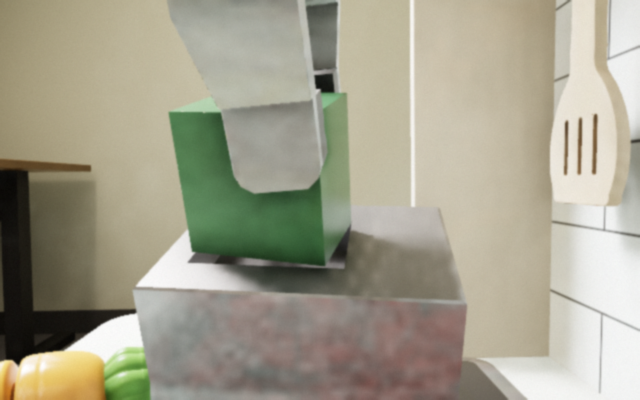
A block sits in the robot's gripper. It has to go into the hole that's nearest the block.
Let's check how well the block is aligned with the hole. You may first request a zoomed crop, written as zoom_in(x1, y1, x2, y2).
zoom_in(160, 90, 440, 370)
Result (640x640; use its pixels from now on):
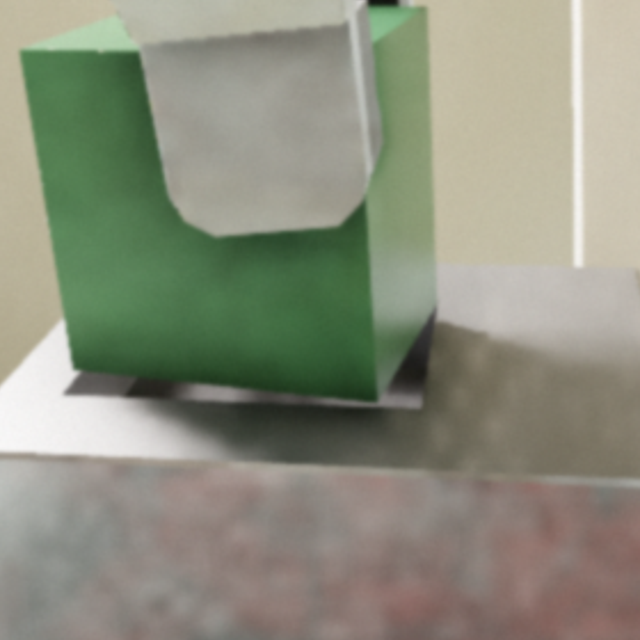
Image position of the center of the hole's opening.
(265, 343)
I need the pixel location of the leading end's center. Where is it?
(263, 335)
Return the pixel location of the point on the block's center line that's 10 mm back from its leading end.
(255, 259)
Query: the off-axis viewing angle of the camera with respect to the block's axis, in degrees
65
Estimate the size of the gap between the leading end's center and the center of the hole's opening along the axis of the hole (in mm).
1.1
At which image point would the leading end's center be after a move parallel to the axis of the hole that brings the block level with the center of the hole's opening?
(263, 343)
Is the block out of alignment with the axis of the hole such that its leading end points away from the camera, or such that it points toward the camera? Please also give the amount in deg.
1° away
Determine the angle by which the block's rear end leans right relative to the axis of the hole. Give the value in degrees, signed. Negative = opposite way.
-2
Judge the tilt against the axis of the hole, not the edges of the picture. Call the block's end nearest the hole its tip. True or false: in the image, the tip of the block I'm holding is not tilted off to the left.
True
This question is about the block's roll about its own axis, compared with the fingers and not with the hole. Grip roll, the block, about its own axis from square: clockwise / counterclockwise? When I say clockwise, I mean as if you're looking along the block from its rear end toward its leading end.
Clockwise
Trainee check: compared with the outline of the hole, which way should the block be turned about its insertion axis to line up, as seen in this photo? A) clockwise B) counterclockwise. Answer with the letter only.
B
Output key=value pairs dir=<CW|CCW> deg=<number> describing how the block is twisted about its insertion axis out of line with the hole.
dir=CW deg=10
